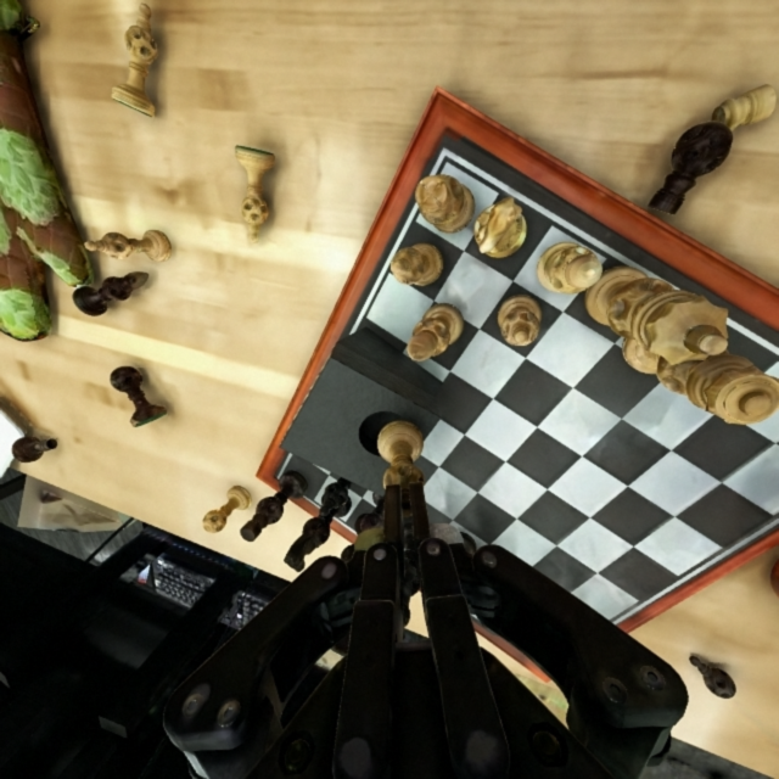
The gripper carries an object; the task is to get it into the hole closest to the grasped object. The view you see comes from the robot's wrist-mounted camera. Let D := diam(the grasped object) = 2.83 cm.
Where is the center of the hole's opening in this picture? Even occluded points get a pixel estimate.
(384, 434)

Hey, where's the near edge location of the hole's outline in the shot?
(383, 411)

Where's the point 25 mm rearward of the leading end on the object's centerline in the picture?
(401, 461)

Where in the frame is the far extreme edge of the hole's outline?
(385, 456)

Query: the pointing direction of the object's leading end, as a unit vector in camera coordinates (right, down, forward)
[-0.01, -0.36, 0.93]

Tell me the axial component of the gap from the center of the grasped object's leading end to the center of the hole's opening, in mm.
6.6

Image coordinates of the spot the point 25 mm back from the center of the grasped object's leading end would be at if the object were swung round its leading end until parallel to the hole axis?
(401, 463)

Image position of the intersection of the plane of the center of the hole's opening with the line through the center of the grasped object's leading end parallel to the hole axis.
(399, 434)
